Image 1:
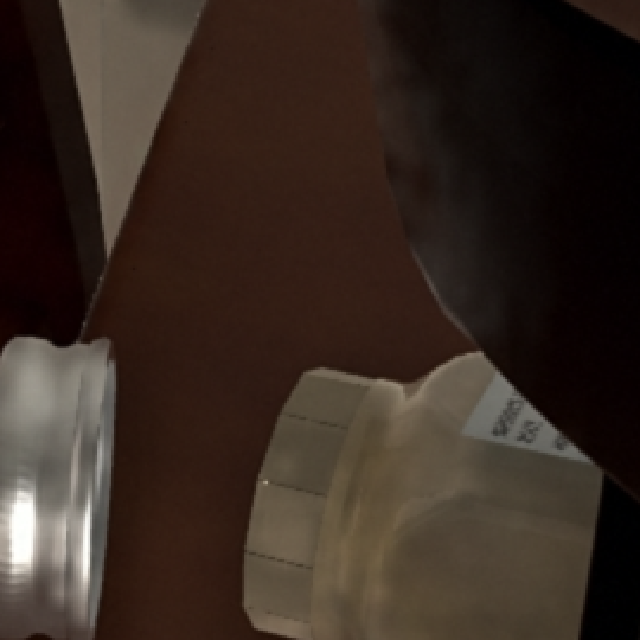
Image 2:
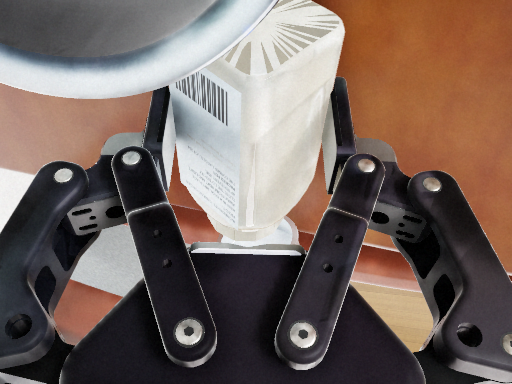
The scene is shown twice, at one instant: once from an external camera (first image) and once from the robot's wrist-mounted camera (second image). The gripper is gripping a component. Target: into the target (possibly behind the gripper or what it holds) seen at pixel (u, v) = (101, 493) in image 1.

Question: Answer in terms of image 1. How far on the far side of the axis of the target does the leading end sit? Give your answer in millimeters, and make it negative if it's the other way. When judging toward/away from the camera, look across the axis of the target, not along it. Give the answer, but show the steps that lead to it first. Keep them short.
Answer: Image 1: leading end at (288, 496), target at (101, 493)
Image 2: leading end at (245, 208), target at (256, 238)
Let g be the gap along the axis, d the offset away from image 1's camera, and s the offset downward in image 1
s ≈ -1.1 mm
In image 1 it looks 24.2 mm out along the axis: 1.0 g + 0.06 d = 24.2
In image 2 it looks 14.3 mm out along the axis: 0.7 g + 0.71 d + 0.08 s = 14.3
Solving: g = 24.4 mm, d = -3.8 mm
Answer: -3.8
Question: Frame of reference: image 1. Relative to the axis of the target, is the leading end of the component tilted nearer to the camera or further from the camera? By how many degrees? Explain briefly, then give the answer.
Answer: If it were straight, the component would be seen about 92° from end-on
It's seen about 76° from end-on
Its tail end leans 92 - 76 = 16° nearer to the camera, so its leading end points further from the camera
Answer: 16° further
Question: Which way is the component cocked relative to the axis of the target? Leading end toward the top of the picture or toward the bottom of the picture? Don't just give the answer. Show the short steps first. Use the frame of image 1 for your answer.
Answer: Leading end at (288, 496)
30 mm back along its center line: (510, 549)
If it were straight, that would be at (514, 511)
The difference has a component of 37.8 px toward the bottom of the picture
At about 7.72 px/mm, that's 37.8 / 7.72 = 4.9 mm
Its tail end leans asin(4.9 / 30) = 9° that way, so its leading end points toward the top of the picture
Answer: up
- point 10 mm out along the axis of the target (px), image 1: (177, 498)
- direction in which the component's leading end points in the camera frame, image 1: [-0.95, -0.21, 0.22]
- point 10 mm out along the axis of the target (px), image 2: (252, 224)
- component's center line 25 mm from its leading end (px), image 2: (247, 174)
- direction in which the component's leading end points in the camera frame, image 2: [-0.04, 0.60, 0.80]
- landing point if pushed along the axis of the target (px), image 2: (256, 245)
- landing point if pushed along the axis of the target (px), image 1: (100, 484)
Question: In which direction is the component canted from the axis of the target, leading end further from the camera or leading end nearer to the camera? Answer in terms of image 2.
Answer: further
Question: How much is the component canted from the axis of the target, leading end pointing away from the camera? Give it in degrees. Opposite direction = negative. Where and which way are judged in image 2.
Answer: 15
